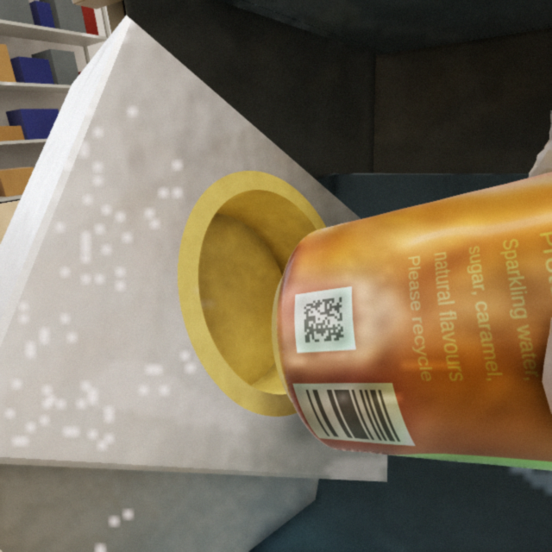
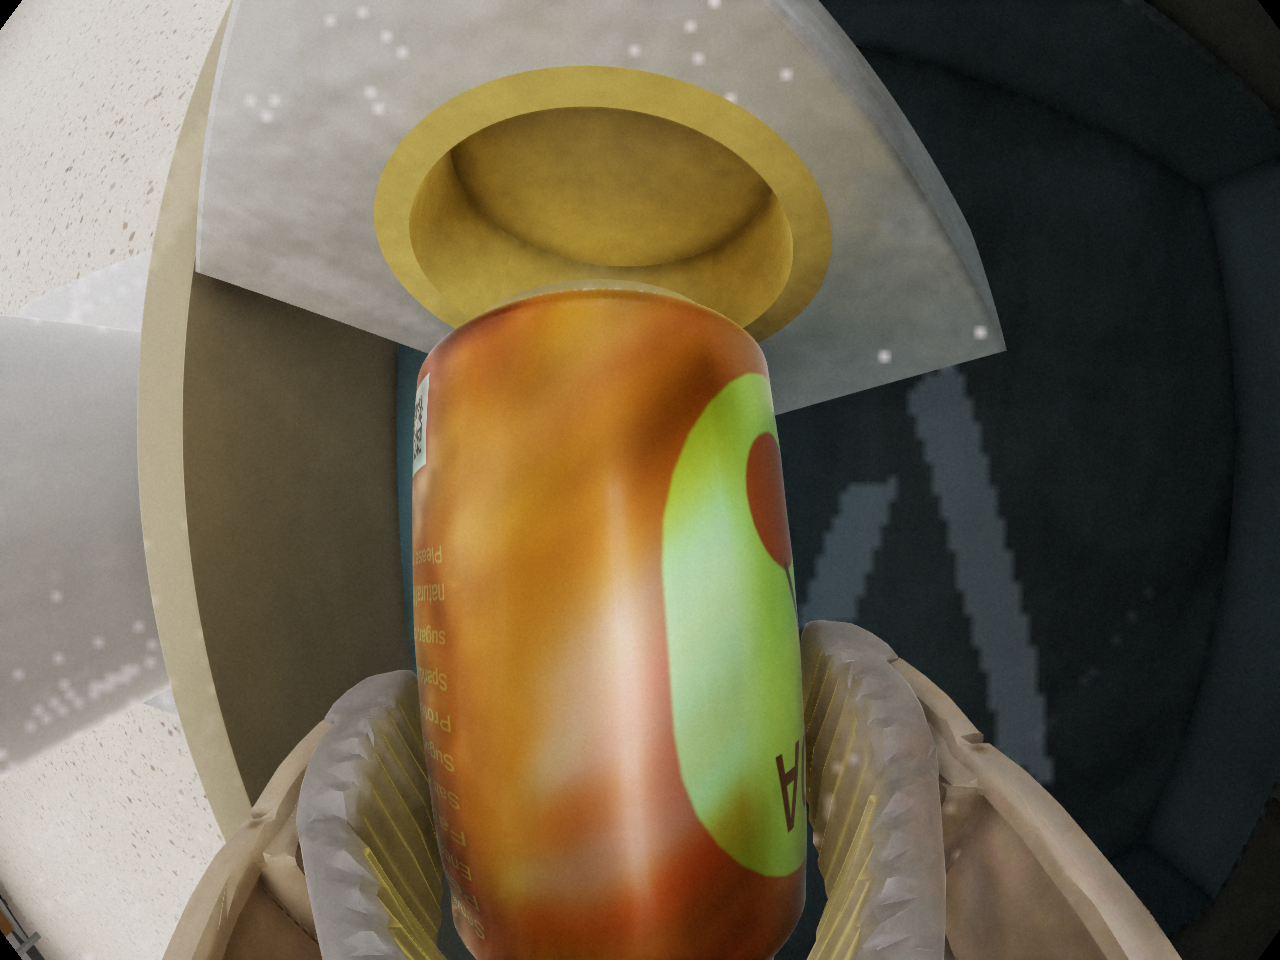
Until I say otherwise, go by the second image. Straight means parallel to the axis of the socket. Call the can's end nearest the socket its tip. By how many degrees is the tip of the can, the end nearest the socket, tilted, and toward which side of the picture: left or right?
8° to the left

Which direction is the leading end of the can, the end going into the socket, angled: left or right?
left

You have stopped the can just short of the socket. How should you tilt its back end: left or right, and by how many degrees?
Left, 8°

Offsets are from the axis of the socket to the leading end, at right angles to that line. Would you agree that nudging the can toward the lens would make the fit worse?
No

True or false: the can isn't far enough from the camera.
False

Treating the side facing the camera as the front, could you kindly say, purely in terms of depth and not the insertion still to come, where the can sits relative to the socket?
Behind it

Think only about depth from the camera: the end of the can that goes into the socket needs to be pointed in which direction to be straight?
Away from the camera
